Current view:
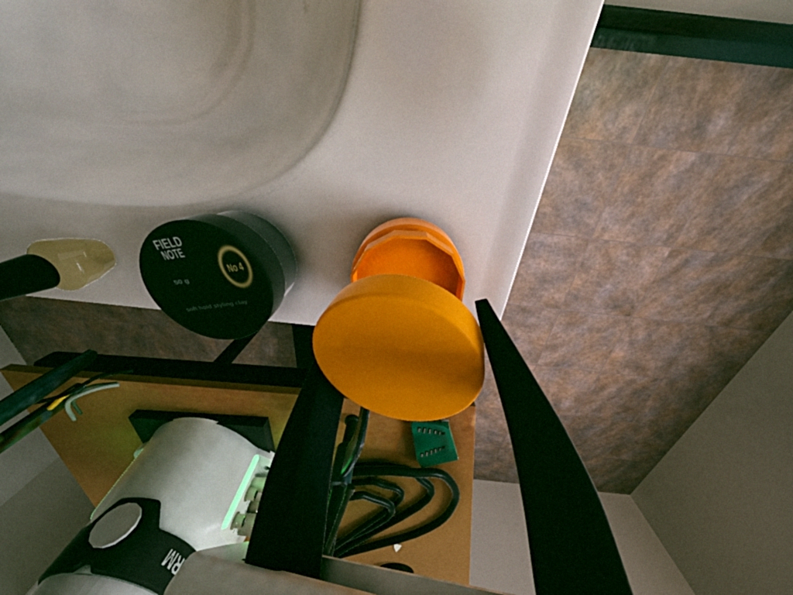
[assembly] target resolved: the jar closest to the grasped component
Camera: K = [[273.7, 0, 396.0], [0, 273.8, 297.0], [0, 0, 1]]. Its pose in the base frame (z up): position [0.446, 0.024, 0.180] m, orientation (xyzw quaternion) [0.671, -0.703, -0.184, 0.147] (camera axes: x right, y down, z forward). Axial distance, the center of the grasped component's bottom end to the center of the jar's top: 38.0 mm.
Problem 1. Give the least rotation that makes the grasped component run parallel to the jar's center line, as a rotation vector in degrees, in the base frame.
[12, 6, 0]
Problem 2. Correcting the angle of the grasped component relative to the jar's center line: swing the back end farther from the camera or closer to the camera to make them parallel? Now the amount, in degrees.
7° closer
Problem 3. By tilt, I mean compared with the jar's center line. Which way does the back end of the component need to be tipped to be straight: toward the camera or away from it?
The back end needs to be tipped toward the camera.
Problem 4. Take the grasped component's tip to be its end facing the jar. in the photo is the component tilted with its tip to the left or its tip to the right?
right
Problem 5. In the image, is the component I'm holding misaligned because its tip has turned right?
Yes
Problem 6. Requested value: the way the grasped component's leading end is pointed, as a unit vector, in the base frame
[0.11, -0.21, -0.97]
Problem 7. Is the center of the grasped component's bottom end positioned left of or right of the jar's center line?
Left
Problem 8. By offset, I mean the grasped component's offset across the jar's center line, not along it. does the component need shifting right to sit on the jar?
yes
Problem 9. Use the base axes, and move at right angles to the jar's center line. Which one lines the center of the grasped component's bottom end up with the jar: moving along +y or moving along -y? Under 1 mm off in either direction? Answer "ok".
-y
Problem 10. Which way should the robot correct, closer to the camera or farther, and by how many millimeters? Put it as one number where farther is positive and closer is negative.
-8 mm
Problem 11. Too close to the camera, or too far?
Too far.
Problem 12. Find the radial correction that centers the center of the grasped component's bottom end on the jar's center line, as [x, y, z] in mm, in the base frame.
[7.6, -2.7, 0.0]
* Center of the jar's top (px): [407, 291]
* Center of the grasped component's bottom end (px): [401, 342]
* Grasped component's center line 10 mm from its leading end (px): [396, 357]
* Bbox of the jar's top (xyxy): [350, 235, 465, 339]
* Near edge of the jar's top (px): [408, 234]
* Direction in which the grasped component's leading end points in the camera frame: [0.24, -0.55, 0.80]
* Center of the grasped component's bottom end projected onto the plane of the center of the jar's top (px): [402, 303]
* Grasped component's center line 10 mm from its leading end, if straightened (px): [400, 356]
